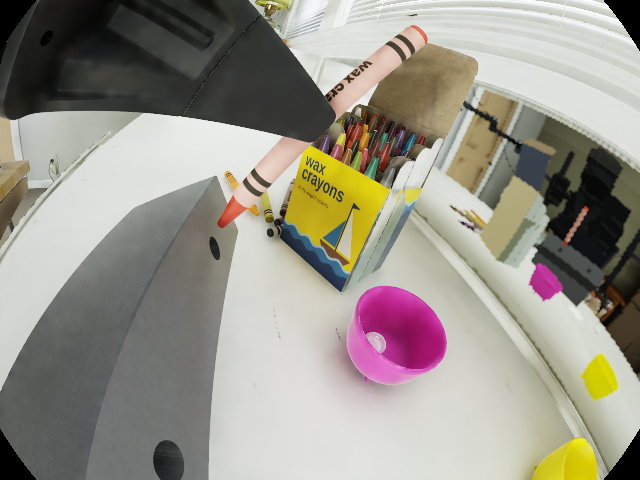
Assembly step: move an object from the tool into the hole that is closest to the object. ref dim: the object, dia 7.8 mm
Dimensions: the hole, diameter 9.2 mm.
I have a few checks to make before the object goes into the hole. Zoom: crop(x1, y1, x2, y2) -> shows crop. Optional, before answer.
crop(140, 120, 300, 280)
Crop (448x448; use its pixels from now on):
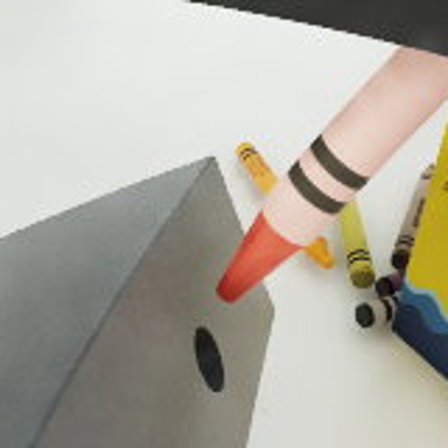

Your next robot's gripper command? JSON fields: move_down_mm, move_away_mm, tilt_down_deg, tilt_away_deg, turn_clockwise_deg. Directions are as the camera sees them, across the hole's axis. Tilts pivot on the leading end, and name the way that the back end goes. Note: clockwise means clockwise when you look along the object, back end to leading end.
{"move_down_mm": 7.3, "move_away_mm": 4.4, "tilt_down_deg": 27, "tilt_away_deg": 19, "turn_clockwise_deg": 0}

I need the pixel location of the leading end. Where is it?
[225, 295]

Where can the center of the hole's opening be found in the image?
[209, 359]

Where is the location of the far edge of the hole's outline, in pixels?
[220, 354]

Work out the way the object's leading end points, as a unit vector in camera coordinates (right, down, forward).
[-0.71, 0.63, 0.31]

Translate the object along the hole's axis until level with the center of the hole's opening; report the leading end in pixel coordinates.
[182, 309]

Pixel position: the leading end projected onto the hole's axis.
[250, 347]
